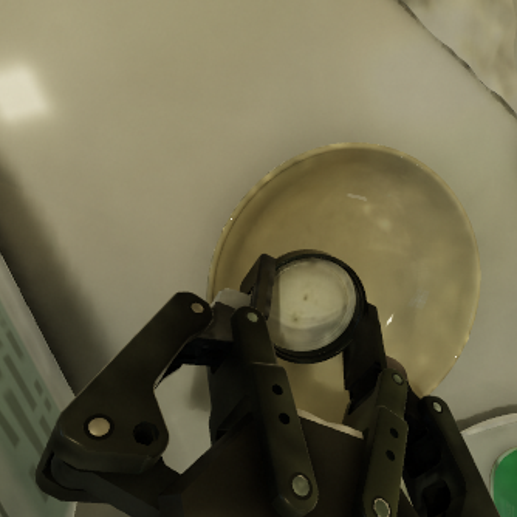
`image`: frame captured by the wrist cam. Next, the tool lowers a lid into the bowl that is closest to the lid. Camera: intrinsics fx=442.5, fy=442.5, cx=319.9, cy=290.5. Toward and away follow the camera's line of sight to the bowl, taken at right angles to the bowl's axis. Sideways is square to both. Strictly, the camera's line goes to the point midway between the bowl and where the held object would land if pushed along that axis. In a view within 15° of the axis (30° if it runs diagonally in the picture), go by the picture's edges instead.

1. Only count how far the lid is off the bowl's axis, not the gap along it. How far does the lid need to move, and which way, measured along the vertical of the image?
14.4 mm toward the top
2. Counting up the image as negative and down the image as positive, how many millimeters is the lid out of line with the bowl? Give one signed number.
+14.4 mm
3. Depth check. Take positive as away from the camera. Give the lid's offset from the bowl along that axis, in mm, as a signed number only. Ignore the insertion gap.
-25.0
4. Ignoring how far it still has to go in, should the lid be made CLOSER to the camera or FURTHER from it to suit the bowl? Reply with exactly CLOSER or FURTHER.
FURTHER
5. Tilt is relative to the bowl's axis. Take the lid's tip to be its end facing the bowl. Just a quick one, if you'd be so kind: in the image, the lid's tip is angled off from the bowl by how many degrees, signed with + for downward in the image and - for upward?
-6°
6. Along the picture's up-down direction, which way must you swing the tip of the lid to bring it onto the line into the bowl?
Downward
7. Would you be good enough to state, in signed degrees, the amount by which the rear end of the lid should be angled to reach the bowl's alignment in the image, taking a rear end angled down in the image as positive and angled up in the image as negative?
-6°
